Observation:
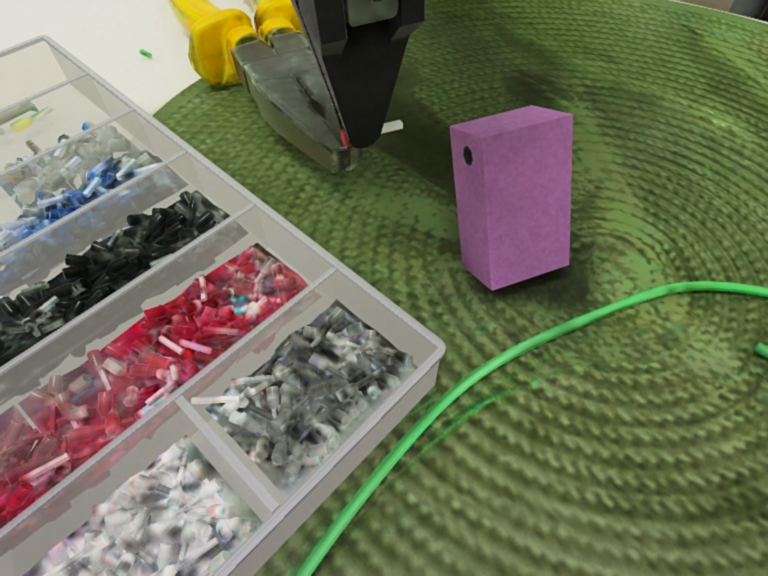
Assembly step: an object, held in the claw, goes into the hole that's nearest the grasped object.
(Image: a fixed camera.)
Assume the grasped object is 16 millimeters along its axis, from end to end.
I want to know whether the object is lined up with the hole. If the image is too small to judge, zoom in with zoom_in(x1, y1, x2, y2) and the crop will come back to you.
zoom_in(270, 0, 510, 240)
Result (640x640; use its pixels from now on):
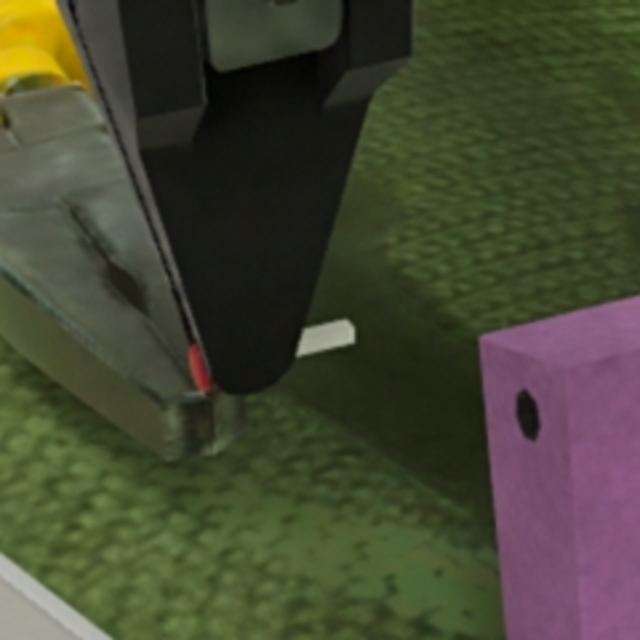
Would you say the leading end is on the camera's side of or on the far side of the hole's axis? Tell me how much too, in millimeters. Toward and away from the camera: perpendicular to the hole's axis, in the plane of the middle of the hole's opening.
6.4 mm to the camera's side
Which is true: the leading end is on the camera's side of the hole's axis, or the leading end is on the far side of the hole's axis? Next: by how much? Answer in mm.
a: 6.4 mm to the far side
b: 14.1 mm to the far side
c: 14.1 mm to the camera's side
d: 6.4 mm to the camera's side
d
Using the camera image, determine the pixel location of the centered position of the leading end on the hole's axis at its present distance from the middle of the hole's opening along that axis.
x=359, y=460
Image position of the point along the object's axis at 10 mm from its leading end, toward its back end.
x=251, y=355
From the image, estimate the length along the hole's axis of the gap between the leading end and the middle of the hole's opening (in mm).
18.9
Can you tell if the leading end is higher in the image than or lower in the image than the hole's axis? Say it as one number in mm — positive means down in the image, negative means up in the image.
-12.0
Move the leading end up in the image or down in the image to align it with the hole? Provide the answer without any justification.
Down
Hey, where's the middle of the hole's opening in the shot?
x=527, y=415
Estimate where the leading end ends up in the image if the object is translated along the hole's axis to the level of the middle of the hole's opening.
x=531, y=287
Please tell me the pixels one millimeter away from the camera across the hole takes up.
4.2
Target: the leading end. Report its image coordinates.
x=351, y=331
